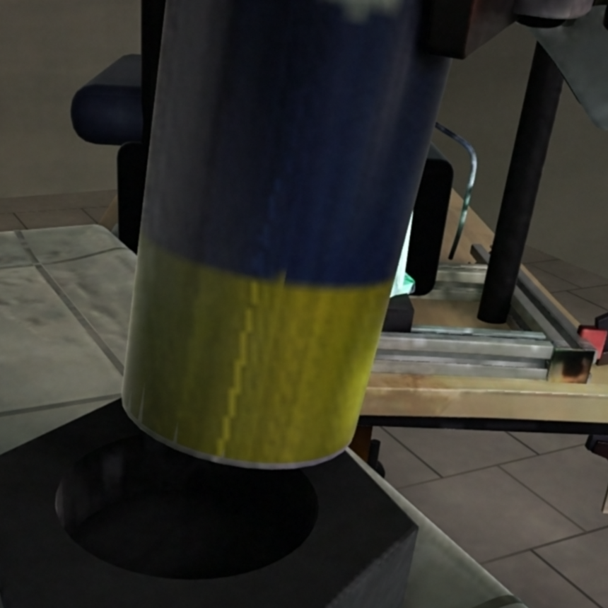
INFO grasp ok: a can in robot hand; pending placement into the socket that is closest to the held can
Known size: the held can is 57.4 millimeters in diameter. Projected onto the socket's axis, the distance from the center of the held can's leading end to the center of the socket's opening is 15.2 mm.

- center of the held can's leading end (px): (238, 411)
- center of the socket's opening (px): (188, 495)
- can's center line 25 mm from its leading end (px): (255, 315)
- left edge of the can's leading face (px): (121, 393)
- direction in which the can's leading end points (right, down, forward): [-0.16, 0.87, 0.47]
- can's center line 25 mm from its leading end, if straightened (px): (244, 315)
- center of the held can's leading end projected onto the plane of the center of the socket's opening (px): (234, 464)

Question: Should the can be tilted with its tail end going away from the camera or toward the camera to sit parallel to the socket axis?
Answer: toward

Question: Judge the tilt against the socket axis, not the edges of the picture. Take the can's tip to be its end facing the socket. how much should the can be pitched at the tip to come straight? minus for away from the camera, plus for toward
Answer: -2.9°

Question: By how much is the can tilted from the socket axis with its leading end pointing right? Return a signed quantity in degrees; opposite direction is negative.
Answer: -6.1

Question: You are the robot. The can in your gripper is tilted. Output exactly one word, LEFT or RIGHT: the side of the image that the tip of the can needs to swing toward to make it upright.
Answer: RIGHT

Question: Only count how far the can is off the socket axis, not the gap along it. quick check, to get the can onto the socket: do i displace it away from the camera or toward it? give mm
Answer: toward the camera, 15 mm

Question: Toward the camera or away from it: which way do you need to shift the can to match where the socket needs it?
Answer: Toward
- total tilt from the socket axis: 6.8 degrees
